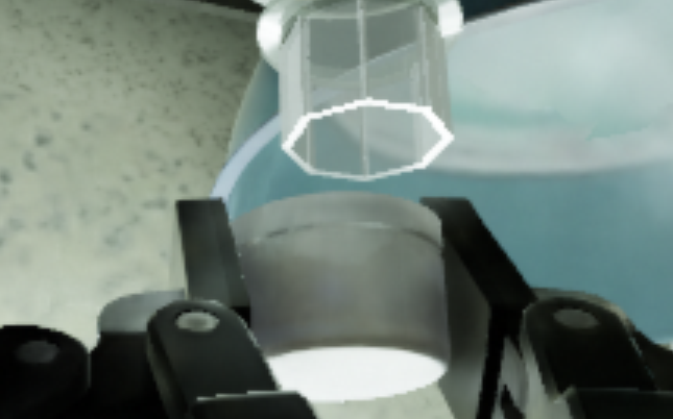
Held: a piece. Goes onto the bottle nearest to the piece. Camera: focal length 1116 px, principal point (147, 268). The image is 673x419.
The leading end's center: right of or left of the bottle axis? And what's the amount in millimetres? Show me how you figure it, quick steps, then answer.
Leading end at (329, 232), bottle at (366, 143)
Gap along the axis ≈ 18.5 mm
Pushed straight on, it lands at (324, 122)
Its miss has a component of 40.2 px left
Scale that way ≈ 6.53 px/mm
Offset = 40.2 / 6.53 = 6.2 mm
Final answer: 6.2 mm left
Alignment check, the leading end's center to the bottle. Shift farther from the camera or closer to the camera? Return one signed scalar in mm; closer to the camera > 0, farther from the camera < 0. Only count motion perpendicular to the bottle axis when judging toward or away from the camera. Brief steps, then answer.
Leading end at (329, 232), bottle at (366, 143)
Gap along the axis ≈ 18.5 mm
Pushed straight on, it lands at (324, 122)
Its miss has a component of 23.6 px closer to the camera
Scale that way ≈ 3.19 px/mm
Offset = 23.6 / 3.19 = 7.4 mm
Final answer: -7.4
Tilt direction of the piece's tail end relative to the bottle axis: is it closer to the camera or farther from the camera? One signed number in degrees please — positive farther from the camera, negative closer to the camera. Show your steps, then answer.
Leading end at (329, 232)
20 mm back along its center line: (338, 364)
If it were straight, that would be at (334, 361)
The difference has a component of 3.3 px farther from the camera
At about 2.22 px/mm, that's 3.3 / 2.22 = 1.5 mm
Its tail end leans asin(1.5 / 20) = 4° that way, so its leading end points closer to the camera
Final answer: +4
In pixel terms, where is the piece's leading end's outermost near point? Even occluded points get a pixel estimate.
(325, 190)
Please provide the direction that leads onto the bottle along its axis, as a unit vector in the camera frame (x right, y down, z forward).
[0.03, -0.92, 0.39]
